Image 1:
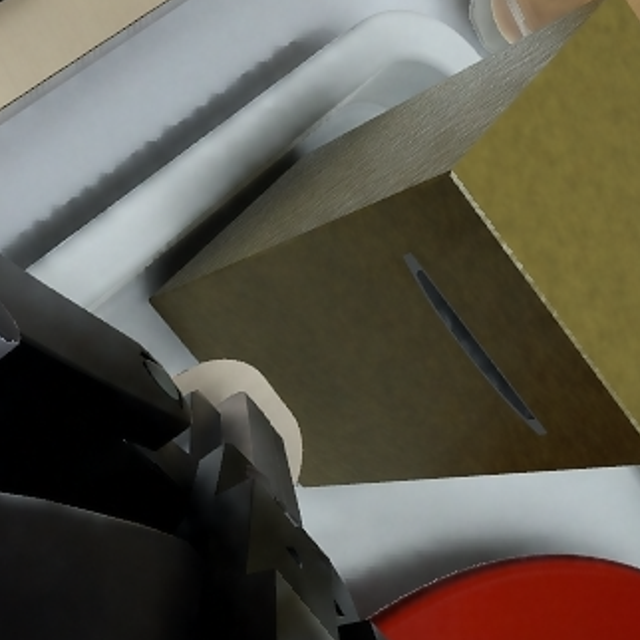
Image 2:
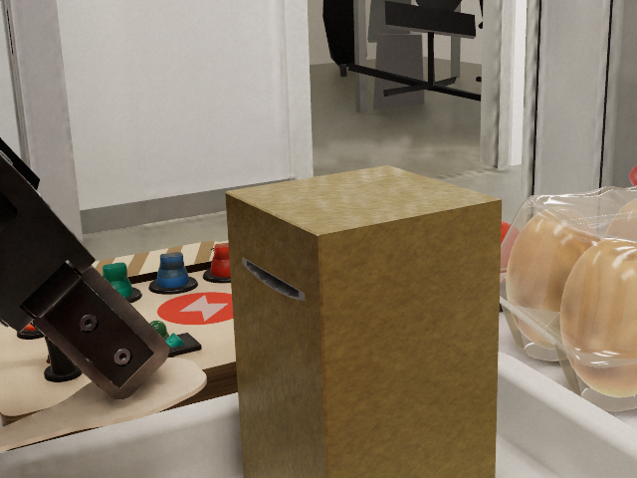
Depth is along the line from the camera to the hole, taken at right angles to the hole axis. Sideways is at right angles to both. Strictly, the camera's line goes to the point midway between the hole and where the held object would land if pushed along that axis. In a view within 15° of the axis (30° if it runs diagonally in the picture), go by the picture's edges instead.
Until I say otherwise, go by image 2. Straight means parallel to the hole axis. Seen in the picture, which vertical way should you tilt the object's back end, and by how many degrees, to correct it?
Up, 4°
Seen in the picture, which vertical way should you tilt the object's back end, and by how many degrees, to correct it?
Up, 4°
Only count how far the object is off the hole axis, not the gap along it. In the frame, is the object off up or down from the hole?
down
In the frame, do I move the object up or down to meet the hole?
up
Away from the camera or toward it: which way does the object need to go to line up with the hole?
toward
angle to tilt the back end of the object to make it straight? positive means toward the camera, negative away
+4°
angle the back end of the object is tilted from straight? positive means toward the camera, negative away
-4°
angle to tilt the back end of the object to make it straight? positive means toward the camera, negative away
+4°
